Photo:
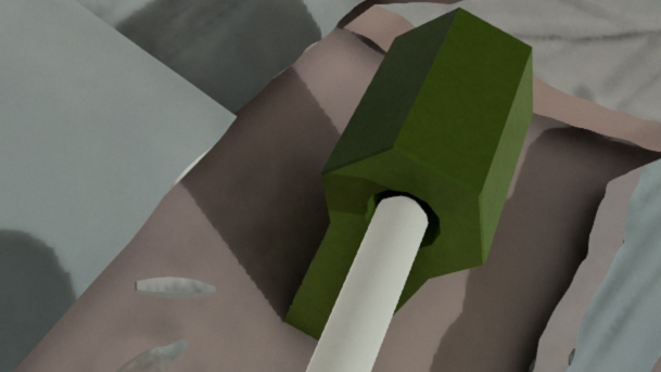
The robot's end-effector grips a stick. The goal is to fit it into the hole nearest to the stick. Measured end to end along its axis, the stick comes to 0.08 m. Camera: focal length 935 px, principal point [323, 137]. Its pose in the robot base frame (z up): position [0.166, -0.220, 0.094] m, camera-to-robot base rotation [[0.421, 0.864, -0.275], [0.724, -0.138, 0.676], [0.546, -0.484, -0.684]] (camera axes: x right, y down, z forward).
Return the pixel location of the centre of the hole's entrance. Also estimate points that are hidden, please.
[401, 220]

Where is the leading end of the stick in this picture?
[406, 205]

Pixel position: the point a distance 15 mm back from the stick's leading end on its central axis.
[368, 299]

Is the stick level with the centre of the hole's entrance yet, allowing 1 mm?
yes

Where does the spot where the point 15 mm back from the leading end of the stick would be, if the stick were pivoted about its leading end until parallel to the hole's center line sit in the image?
[370, 288]

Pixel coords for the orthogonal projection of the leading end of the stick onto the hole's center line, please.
[400, 223]

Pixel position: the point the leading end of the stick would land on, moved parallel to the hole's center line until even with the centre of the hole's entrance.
[407, 202]

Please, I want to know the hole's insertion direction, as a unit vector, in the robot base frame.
[-0.58, 0.82, 0.00]

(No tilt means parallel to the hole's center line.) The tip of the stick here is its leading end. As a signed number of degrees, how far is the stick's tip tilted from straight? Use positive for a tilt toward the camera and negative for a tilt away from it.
+9°

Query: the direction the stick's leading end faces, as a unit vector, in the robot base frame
[-0.63, 0.76, 0.15]

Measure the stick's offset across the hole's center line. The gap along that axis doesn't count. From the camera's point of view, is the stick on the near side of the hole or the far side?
The near side.

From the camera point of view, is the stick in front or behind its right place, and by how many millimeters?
In front, 4 mm
